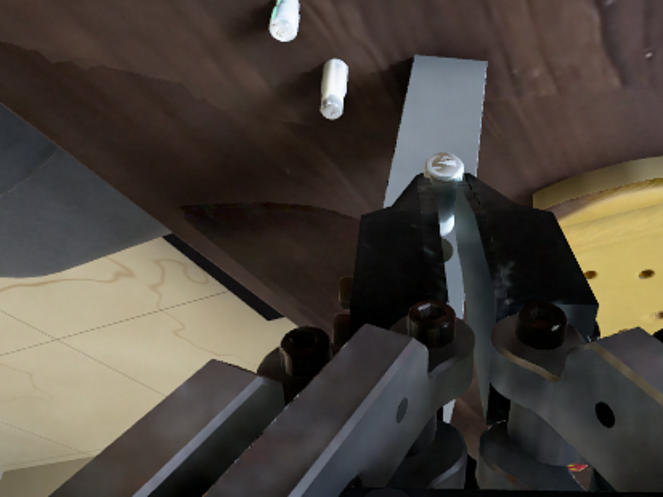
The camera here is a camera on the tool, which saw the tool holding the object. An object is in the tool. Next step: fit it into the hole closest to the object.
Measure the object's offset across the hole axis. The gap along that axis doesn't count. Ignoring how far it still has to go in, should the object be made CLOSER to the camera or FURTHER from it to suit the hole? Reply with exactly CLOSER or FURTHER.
FURTHER
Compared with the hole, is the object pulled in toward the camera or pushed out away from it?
Pulled in
